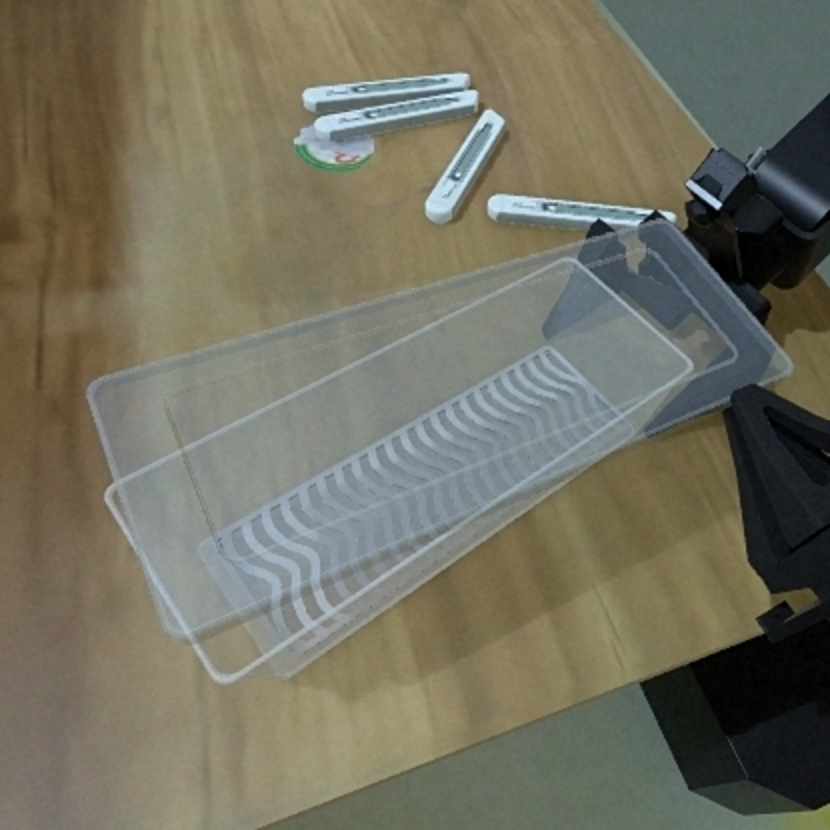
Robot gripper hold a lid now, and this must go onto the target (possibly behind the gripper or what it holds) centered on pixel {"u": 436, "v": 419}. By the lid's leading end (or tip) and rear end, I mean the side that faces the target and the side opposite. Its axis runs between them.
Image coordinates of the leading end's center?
[481, 386]
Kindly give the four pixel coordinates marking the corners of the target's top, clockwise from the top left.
[96, 489], [570, 252], [700, 365], [218, 692]
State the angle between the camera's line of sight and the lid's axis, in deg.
37
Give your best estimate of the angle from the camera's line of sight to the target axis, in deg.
36
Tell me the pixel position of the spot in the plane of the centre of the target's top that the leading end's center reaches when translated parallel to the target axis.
[477, 435]
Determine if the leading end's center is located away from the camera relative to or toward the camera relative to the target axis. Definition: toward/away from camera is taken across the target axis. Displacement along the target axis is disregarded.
Toward
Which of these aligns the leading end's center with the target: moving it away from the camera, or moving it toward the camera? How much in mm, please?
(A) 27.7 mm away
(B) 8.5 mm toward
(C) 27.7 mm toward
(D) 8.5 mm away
D
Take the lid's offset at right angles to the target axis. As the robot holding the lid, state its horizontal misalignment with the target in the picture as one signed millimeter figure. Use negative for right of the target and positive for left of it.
-20.1 mm
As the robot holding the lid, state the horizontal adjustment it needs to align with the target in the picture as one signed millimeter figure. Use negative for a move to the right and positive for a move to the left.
+20.1 mm
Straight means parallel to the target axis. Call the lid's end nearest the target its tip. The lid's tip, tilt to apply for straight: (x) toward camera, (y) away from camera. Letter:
x
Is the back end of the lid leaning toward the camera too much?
Yes
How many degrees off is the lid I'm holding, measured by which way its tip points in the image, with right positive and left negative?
-2°
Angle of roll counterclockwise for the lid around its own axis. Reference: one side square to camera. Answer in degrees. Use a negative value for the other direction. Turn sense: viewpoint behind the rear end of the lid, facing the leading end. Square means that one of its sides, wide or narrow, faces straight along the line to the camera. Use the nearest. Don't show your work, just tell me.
35
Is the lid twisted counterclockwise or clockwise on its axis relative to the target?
Clockwise
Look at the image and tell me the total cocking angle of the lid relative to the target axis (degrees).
3
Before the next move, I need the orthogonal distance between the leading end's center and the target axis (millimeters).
21.9
